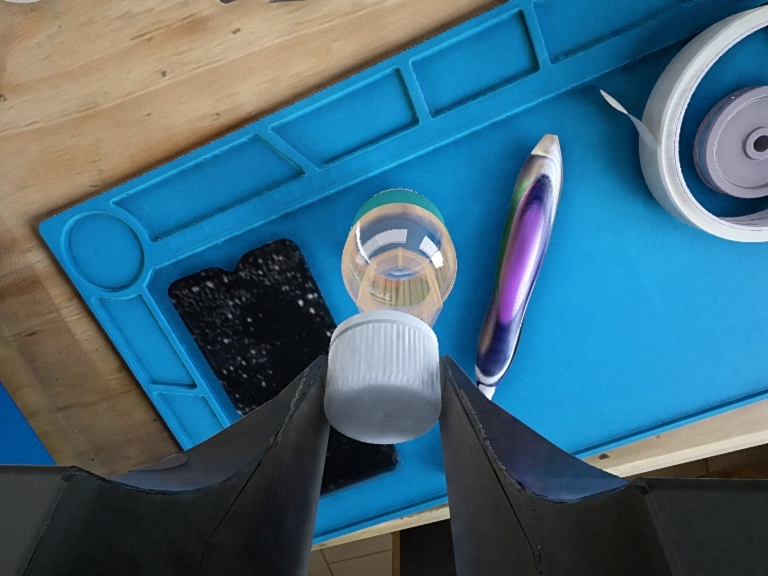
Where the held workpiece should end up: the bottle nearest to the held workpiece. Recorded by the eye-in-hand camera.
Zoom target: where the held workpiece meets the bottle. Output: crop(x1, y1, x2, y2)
crop(230, 200, 510, 480)
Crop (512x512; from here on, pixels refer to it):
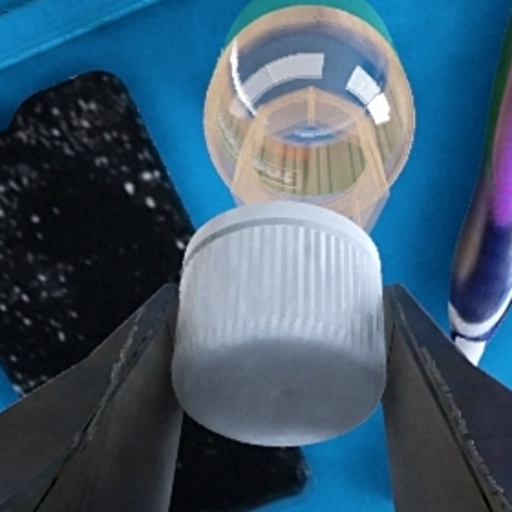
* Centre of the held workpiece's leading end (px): [281, 268]
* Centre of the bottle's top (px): [309, 193]
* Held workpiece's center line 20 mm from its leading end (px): [278, 374]
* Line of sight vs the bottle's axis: 22°
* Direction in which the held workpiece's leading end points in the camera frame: [0.02, -0.69, 0.72]
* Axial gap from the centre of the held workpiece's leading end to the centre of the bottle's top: 9.8 mm
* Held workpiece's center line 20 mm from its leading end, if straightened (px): [278, 331]
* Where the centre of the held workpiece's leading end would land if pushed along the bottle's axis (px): [283, 243]

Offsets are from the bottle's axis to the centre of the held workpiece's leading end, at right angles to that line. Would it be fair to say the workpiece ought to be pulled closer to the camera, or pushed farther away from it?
pulled

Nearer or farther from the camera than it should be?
farther

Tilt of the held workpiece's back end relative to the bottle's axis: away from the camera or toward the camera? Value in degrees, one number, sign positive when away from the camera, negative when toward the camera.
24

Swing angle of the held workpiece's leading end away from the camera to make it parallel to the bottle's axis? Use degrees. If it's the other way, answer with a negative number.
24
